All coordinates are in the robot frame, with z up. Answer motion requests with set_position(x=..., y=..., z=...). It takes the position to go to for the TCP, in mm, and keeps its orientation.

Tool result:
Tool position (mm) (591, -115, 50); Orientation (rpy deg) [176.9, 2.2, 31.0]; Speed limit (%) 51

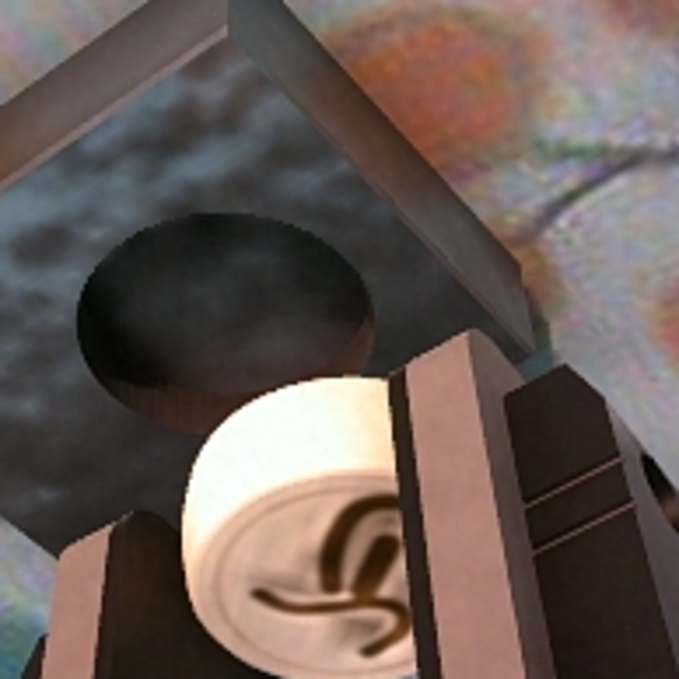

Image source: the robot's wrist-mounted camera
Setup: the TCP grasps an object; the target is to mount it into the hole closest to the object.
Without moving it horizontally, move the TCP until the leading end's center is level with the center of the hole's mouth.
set_position(x=591, y=-115, z=25)
